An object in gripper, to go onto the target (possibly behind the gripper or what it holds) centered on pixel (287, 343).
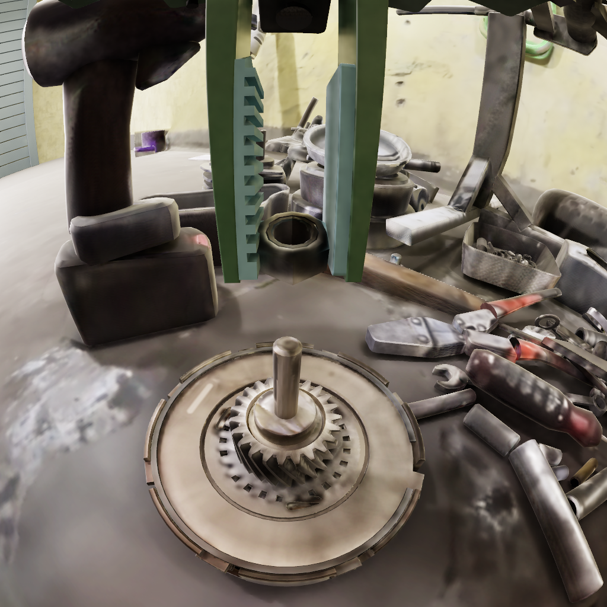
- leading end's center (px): (292, 256)
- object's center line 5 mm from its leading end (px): (292, 241)
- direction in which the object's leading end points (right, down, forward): [-0.04, 0.61, 0.79]
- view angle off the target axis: 48°
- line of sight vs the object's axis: 47°
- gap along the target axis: 29 mm
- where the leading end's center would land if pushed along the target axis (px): (288, 343)
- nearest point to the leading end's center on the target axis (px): (291, 257)
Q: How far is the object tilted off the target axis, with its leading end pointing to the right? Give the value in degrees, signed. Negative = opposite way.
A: 1
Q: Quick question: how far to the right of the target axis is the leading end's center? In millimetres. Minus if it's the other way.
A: 0
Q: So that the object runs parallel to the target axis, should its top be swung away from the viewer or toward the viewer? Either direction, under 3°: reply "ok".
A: away
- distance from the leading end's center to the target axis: 0 mm
